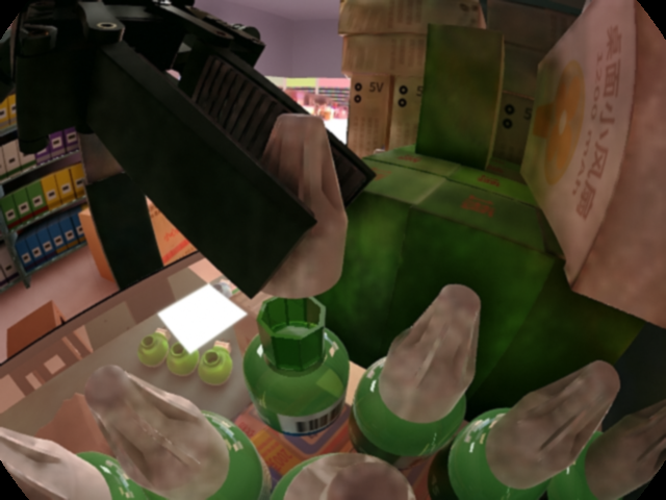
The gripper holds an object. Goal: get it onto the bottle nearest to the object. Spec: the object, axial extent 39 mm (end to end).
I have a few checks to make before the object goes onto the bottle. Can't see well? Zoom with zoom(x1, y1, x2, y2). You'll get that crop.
zoom(100, 80, 440, 420)
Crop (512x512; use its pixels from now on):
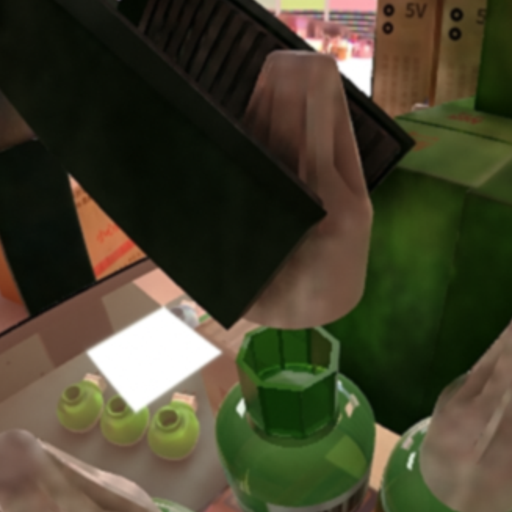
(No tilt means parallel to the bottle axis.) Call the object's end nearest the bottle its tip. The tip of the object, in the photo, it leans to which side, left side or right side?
left
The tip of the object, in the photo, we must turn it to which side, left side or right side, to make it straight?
right
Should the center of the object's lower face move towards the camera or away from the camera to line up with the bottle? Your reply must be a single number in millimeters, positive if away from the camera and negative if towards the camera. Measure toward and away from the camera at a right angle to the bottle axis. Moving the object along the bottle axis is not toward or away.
-1.6
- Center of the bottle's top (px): (287, 351)
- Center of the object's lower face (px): (289, 279)
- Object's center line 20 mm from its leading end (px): (293, 175)
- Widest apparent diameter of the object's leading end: 148 px
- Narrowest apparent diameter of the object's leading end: 89 px
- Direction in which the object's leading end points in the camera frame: [-0.11, 0.84, 0.53]
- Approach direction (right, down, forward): [-0.04, 0.86, 0.51]
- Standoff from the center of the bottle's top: 16.5 mm
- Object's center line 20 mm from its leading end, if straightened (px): (286, 174)
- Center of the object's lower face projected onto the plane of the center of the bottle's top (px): (293, 346)
